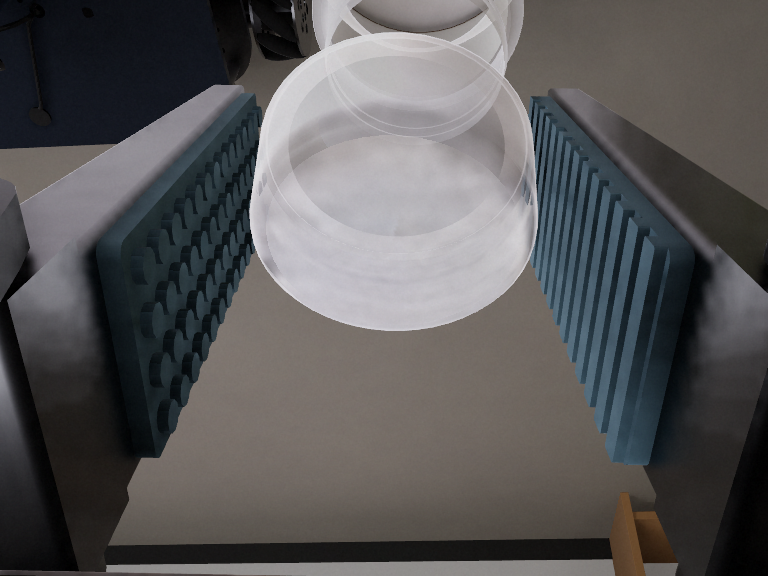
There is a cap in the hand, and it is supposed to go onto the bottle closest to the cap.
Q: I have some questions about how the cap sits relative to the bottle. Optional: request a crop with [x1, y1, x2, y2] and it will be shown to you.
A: [110, 0, 550, 440]
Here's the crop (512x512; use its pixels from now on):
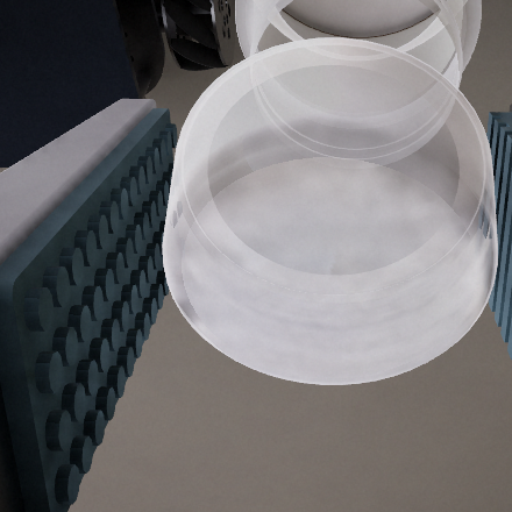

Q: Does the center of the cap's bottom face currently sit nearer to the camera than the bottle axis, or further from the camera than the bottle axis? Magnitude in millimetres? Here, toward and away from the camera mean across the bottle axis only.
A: 0.6 mm further

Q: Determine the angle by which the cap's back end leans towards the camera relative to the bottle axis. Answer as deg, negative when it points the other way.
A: 1

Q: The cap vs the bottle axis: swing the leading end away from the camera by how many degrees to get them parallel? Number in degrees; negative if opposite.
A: -1

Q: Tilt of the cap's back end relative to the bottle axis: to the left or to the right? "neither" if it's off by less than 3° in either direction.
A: neither

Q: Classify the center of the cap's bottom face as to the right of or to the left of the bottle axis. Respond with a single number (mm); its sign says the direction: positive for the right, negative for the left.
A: -2.7

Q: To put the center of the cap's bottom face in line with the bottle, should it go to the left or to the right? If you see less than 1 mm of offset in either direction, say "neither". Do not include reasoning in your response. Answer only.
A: right

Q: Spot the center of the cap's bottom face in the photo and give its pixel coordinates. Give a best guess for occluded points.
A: (332, 181)

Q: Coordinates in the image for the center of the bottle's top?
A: (355, 73)

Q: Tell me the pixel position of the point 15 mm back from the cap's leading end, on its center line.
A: (329, 253)

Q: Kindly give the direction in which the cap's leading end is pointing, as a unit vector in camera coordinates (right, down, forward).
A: [0.04, -0.72, 0.69]

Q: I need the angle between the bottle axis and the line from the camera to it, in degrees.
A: 30

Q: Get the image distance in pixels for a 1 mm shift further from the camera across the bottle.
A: 5.8

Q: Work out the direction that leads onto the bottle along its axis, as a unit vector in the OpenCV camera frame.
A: [0.04, -0.74, 0.68]

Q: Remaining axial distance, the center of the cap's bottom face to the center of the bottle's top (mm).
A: 27.4 mm

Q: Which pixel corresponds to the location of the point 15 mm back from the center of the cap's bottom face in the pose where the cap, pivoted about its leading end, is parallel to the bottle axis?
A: (329, 255)

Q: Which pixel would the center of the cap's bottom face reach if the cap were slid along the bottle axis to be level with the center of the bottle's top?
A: (338, 76)
